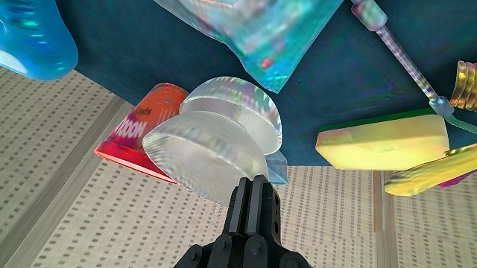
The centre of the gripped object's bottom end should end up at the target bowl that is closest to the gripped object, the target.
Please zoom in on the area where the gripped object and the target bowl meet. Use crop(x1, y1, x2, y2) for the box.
crop(120, 20, 340, 240)
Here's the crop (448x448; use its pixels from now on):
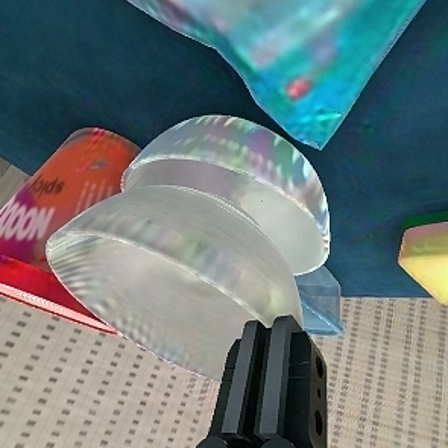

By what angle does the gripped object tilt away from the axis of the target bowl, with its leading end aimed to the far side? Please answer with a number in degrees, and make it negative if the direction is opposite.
+11

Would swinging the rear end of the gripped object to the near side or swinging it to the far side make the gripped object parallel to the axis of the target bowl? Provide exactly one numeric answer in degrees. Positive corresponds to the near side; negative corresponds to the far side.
-11
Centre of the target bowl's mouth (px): (221, 228)

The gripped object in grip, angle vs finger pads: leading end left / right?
Right
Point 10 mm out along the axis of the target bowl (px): (215, 244)
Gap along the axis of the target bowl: 7.3 mm
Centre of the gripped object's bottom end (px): (220, 232)
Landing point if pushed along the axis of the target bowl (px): (224, 221)

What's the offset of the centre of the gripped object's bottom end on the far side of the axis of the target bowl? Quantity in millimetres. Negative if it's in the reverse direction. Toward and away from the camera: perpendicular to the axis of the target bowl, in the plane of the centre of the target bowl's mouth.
-10.9

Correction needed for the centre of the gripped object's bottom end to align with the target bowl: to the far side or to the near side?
Far side

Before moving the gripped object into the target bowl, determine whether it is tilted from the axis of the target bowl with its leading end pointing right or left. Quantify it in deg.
Right, 9 degrees
